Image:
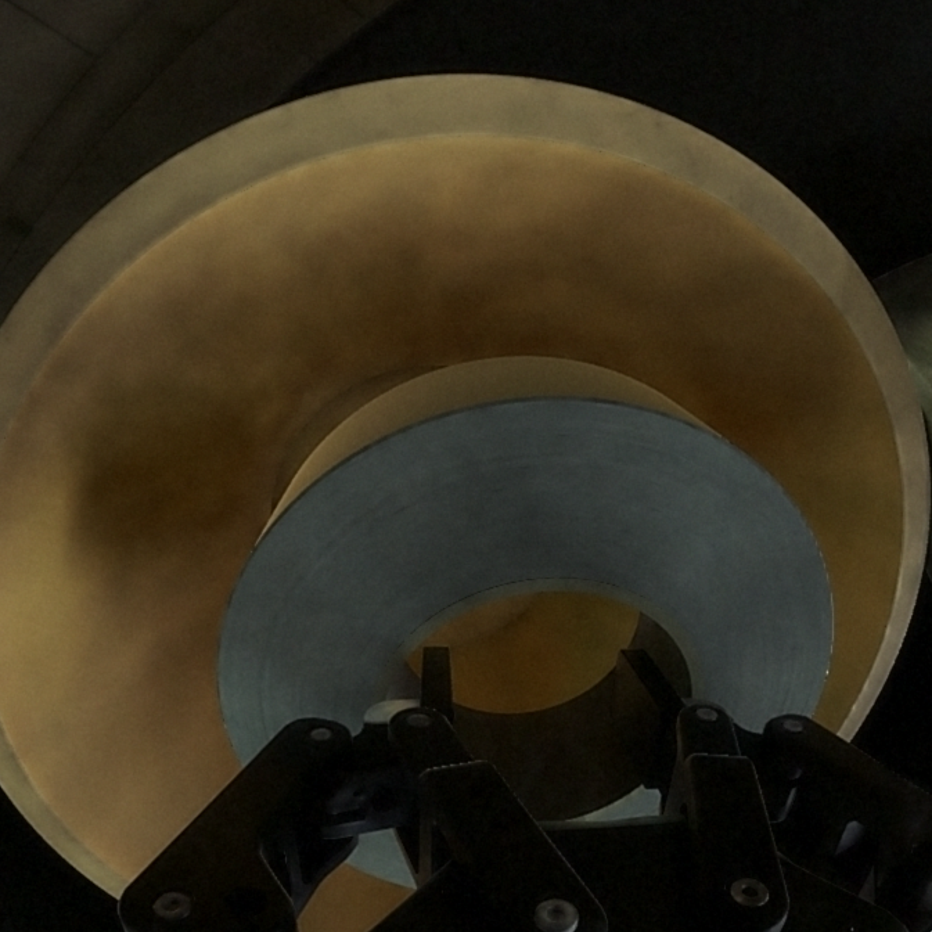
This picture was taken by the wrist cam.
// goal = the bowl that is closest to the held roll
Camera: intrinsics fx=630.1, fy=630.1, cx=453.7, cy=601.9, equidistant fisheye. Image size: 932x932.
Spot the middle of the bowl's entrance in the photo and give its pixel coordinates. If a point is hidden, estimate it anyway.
[473, 641]

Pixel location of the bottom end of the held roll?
[519, 618]

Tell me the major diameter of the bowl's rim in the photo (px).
729

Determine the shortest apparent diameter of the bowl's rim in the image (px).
647

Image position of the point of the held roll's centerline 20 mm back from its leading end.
[527, 657]

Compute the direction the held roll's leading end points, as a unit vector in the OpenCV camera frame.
[-0.03, -0.52, 0.86]

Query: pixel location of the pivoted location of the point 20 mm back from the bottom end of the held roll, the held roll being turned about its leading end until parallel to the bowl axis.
[534, 655]

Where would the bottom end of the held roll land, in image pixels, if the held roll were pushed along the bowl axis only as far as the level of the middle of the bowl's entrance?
[510, 597]

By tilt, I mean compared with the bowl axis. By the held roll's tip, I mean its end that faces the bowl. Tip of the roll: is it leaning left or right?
Right.

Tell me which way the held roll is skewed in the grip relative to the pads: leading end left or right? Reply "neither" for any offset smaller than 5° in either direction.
neither

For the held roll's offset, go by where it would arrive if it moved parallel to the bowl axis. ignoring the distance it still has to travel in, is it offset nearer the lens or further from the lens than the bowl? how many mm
nearer the lens, 11.3 mm

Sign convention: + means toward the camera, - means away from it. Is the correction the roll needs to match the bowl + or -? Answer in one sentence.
The correction is -.

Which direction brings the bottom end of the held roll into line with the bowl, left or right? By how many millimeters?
15.9 mm left

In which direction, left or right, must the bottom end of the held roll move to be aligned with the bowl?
Left

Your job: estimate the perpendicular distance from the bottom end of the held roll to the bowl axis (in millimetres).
19.5
